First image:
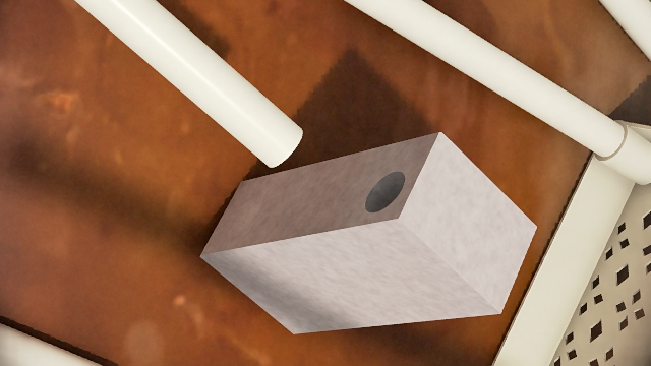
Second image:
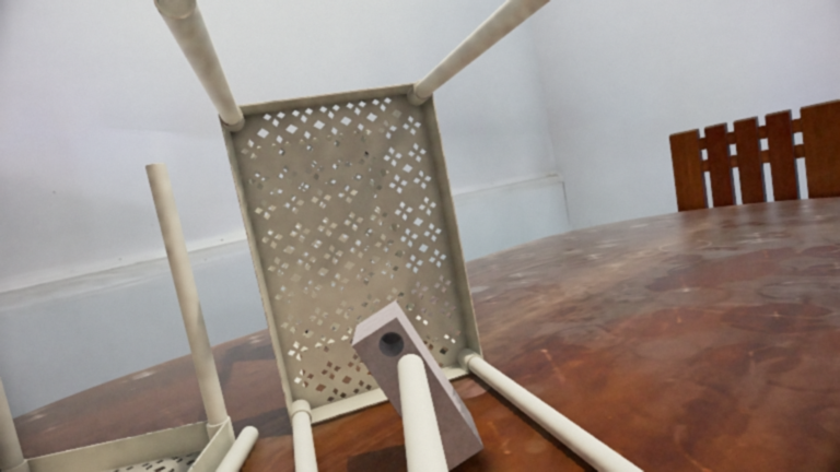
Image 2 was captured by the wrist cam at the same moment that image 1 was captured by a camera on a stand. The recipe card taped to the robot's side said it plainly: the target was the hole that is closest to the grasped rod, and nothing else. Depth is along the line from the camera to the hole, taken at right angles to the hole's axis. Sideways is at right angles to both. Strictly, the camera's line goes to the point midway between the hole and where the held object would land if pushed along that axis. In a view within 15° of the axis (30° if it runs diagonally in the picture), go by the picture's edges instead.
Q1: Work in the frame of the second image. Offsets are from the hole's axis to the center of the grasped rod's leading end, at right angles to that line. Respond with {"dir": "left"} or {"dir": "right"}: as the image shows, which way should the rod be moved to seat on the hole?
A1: {"dir": "left"}

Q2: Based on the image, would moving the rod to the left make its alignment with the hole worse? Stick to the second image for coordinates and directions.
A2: No

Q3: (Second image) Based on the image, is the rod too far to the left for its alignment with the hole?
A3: No

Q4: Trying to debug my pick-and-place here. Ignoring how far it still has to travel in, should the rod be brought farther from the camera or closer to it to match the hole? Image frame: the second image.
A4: Closer

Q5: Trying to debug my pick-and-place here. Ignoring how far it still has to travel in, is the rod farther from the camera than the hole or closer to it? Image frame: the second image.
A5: Farther

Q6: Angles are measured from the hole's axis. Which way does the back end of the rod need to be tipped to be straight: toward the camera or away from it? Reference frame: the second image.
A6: The back end needs to be tipped toward the camera.

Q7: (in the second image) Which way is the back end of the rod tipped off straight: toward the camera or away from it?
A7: The back end is tipped away from the camera.
